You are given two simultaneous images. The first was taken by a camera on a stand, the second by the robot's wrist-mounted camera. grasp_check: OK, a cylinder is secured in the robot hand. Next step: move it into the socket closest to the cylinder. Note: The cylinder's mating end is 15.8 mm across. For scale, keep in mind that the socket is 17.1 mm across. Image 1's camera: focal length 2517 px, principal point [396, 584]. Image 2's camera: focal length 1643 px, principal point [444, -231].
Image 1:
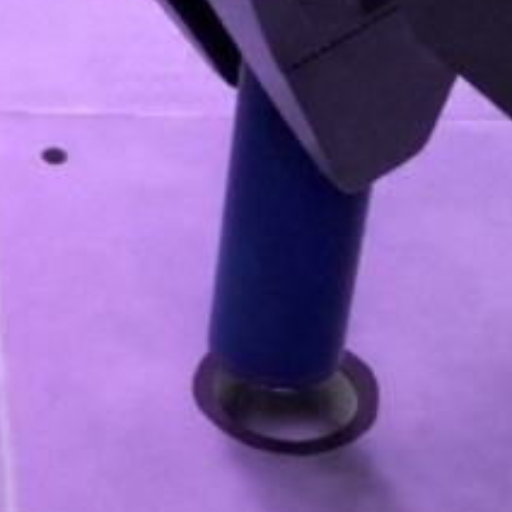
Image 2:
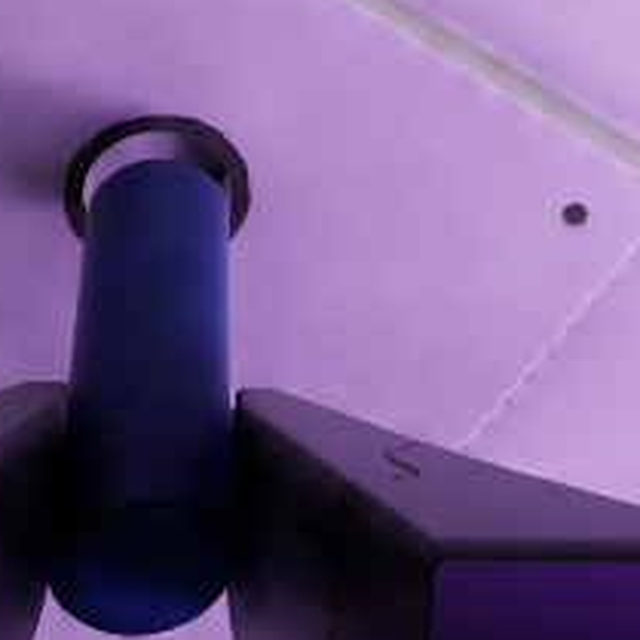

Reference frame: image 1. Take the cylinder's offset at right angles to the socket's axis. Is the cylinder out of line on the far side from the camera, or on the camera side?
On the camera side, 2 mm.
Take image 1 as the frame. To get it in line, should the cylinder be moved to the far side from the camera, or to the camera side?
To the far side from the camera, 2 mm.
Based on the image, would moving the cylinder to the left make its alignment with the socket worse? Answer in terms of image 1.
Yes
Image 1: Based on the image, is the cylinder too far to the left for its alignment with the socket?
Yes
